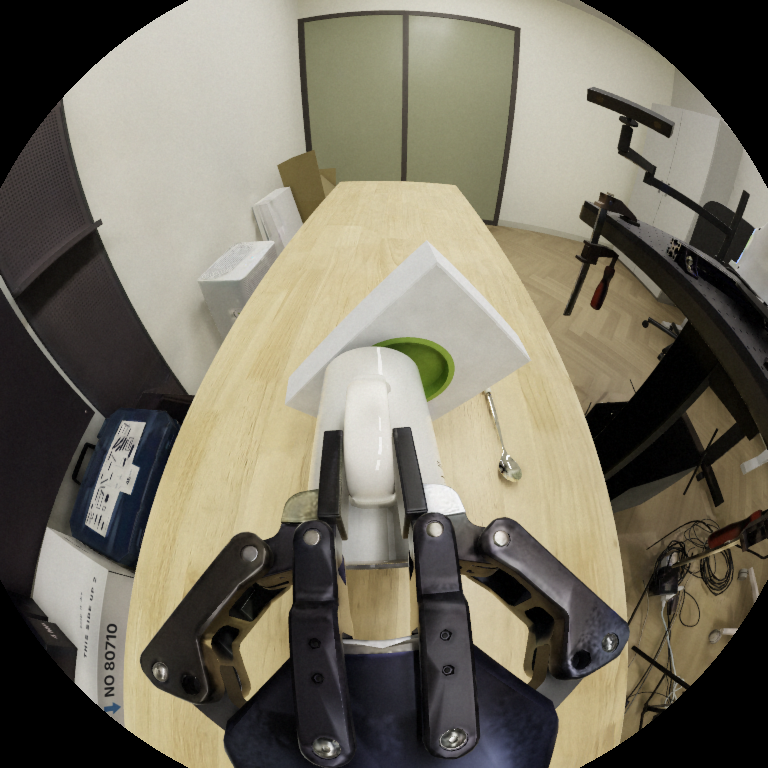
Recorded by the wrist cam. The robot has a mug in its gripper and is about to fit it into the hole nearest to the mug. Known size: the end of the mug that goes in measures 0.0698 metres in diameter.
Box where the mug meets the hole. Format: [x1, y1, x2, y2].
[190, 280, 560, 650]
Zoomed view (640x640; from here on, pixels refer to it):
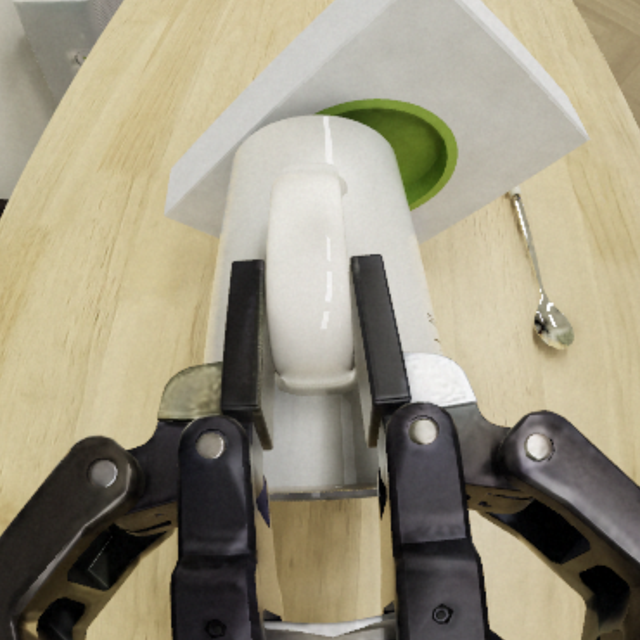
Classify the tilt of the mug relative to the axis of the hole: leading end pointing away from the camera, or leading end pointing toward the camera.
Toward
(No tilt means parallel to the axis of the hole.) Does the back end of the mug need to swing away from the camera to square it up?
No
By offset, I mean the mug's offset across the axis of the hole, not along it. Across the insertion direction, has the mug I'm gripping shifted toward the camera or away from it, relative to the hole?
It has shifted toward the camera.
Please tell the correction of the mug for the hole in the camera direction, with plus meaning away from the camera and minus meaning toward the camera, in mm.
+6.1 mm
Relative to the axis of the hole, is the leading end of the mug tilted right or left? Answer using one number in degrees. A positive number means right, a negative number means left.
1
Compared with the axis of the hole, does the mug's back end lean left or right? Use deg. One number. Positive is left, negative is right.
1
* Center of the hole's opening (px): (366, 169)
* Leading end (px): (314, 169)
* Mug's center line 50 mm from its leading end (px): (319, 277)
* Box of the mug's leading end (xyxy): [233, 112, 395, 214]
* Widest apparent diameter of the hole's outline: 165 px
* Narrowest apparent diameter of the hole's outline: 107 px
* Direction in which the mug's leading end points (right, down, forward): [-0.06, -0.80, 0.60]
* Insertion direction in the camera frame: [-0.08, -0.77, 0.63]
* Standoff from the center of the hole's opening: 2.2 mm
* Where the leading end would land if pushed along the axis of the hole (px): (314, 165)
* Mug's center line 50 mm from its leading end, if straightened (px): (321, 275)
